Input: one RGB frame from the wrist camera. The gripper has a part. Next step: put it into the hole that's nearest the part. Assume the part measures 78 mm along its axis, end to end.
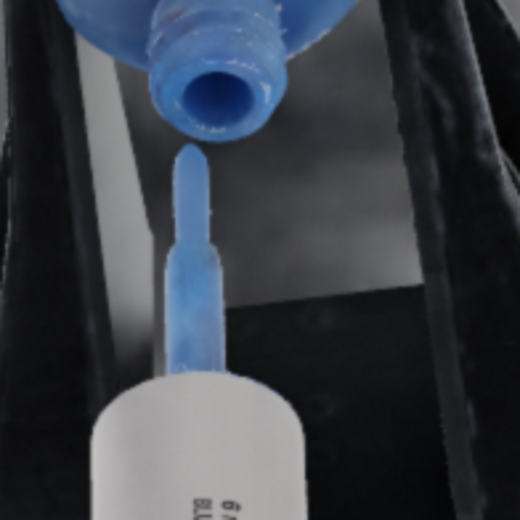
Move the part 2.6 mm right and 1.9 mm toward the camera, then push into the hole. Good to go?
Yes. It's already straight, so go ahead.
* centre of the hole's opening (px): [218, 99]
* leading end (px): [190, 150]
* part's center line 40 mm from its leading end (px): [199, 498]
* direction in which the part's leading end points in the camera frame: [-0.04, -0.75, 0.66]
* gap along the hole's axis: 4.4 mm
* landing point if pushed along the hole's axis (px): [189, 116]
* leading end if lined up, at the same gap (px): [219, 133]
